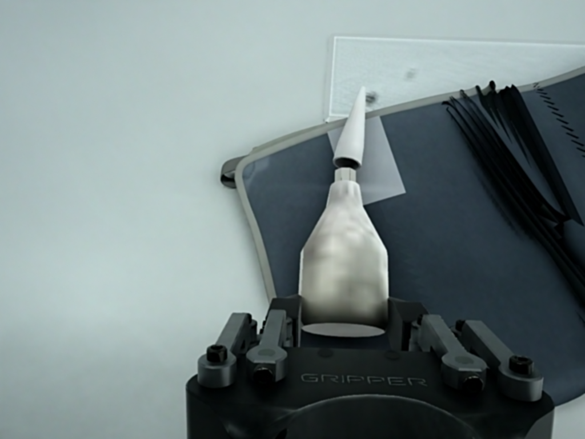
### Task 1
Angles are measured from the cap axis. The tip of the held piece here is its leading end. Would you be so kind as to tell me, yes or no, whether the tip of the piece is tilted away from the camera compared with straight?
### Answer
Yes

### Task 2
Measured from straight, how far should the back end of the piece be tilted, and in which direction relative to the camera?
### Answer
2°, away from the camera

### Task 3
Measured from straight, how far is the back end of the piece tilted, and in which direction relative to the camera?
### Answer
2°, toward the camera

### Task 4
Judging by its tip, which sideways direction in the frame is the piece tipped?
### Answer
Left
